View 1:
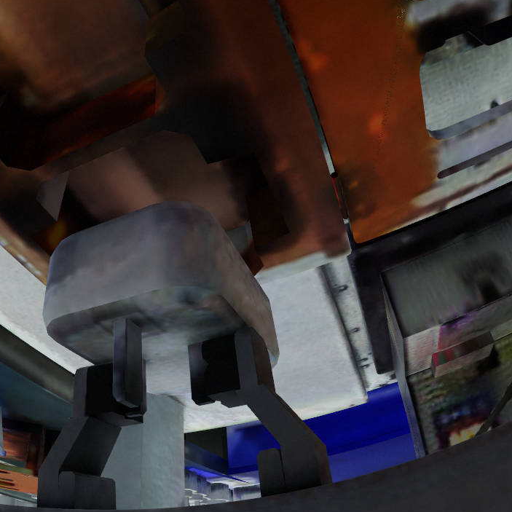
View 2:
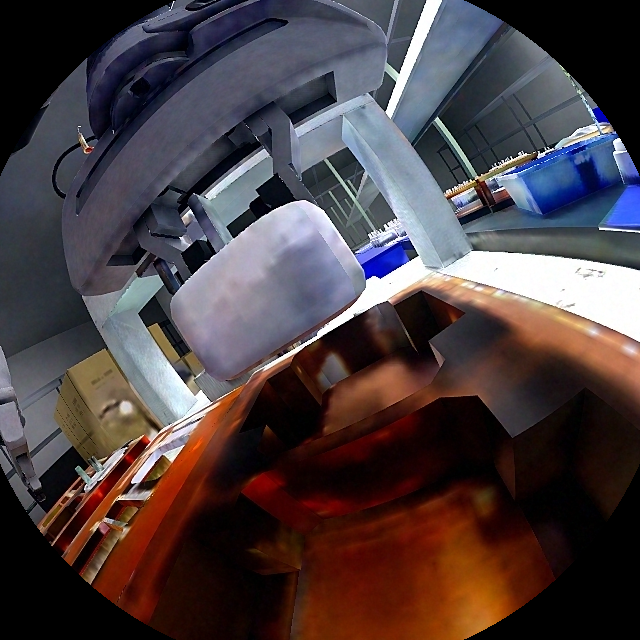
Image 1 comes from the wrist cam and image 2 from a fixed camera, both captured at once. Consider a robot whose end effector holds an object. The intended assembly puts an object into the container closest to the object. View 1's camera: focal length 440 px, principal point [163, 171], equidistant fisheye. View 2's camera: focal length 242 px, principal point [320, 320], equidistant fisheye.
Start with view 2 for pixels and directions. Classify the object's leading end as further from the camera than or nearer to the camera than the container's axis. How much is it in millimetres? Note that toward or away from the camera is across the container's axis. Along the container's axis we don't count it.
Further, 2.3 mm
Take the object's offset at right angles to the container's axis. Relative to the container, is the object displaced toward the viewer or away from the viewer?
Away from the viewer
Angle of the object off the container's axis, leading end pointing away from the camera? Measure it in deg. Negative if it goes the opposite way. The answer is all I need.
-4.1
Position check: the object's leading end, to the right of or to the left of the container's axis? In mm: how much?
Left, 3.4 mm
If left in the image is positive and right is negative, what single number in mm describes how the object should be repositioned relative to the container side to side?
-3.4 mm
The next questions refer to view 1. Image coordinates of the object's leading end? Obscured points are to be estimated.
[169, 278]
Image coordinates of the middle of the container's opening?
[158, 236]
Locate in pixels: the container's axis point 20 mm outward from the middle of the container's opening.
[158, 279]
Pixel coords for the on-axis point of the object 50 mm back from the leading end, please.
[177, 417]
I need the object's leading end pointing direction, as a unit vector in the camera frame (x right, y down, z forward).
[-0.04, -0.68, 0.73]
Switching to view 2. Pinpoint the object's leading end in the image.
[305, 321]
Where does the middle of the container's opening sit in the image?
[340, 357]
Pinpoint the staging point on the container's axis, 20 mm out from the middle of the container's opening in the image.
[312, 316]
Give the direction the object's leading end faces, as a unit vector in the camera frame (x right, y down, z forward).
[0.55, 0.83, 0.12]
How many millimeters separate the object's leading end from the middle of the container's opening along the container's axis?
19.9 mm
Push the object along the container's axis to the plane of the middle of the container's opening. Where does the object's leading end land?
[332, 360]
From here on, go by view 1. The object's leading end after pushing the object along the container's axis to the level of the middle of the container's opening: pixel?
[169, 235]
